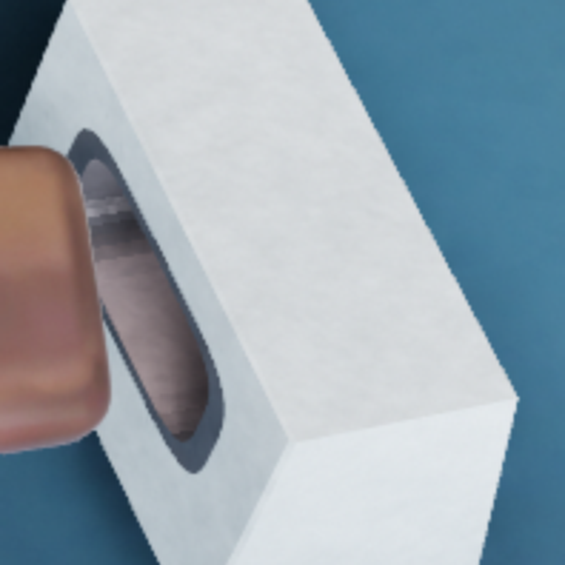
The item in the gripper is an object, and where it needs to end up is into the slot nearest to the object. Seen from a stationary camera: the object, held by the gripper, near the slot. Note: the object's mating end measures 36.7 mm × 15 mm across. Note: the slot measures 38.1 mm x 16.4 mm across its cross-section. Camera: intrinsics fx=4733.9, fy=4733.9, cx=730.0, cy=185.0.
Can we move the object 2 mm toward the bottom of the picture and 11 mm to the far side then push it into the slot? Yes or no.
No. Swing the object's back end 5 degrees toward the bottom of the picture and 8 degrees to the near side, pivoting on its leading end. Roll it 23 degrees counterclockwise, as seen from its back end. Then make that move, and push it straight in.

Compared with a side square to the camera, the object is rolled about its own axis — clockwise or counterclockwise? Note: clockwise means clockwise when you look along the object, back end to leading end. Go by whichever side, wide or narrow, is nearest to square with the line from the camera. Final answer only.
Counterclockwise

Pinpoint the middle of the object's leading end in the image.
(90, 291)

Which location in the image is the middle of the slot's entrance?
(138, 299)

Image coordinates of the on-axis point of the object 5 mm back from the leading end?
(49, 295)

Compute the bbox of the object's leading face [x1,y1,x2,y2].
[62, 156, 118, 427]

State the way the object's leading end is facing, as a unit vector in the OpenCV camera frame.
[0.90, -0.07, 0.42]

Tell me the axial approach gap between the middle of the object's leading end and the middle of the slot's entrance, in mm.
12

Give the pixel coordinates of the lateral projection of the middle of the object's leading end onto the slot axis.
(53, 314)

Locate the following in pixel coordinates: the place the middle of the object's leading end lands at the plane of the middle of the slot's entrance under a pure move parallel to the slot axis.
(175, 276)
